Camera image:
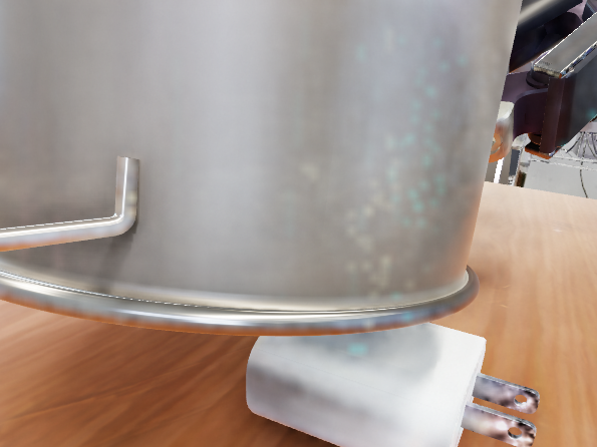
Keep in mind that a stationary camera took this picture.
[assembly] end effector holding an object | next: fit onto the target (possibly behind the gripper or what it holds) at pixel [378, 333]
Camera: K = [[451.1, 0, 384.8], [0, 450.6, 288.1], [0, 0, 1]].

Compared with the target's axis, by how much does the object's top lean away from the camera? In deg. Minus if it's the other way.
8
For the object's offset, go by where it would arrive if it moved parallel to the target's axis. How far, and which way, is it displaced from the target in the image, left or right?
29.3 mm left
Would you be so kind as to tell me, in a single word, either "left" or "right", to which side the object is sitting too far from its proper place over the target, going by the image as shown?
left
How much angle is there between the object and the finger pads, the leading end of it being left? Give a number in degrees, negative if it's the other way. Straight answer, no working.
1
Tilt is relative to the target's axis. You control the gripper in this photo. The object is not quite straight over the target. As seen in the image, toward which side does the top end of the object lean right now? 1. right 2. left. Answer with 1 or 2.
1
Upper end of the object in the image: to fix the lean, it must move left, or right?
left
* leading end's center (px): (251, 250)
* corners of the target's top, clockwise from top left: (255, 332), (320, 288), (488, 334), (463, 399)
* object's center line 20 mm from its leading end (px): (259, 154)
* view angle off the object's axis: 78°
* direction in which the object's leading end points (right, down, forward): [-0.15, 0.96, 0.25]
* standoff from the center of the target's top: 18.3 mm
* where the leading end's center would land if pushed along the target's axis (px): (251, 326)
